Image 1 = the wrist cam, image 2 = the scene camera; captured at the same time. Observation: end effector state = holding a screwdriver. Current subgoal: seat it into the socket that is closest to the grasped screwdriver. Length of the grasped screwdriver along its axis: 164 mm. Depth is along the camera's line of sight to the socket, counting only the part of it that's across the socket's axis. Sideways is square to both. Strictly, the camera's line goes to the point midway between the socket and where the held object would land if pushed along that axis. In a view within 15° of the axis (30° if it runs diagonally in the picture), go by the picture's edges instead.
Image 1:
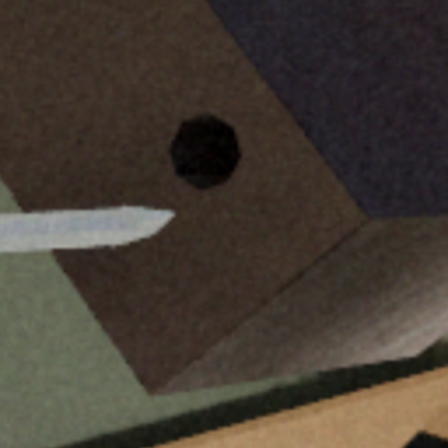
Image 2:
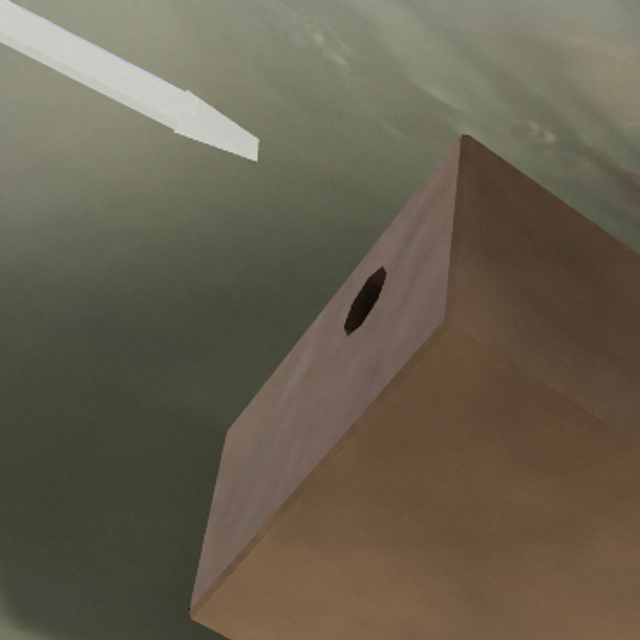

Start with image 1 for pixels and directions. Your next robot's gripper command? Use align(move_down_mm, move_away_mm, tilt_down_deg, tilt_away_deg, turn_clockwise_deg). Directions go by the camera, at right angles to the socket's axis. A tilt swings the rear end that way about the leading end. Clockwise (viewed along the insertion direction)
align(-6.0, 3.6, 0, -7, 0)
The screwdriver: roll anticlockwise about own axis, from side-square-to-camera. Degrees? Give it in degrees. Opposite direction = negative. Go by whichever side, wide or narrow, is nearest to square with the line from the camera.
34
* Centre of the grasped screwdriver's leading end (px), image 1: [165, 223]
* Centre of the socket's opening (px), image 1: [204, 151]
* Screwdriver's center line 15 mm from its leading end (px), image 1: [60, 229]
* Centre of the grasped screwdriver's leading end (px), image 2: [257, 150]
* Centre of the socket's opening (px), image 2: [364, 301]
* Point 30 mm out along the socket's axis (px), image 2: [62, 110]
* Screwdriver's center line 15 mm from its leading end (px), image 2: [87, 63]
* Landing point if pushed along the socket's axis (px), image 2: [409, 249]
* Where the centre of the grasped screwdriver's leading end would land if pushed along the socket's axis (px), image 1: [245, 219]
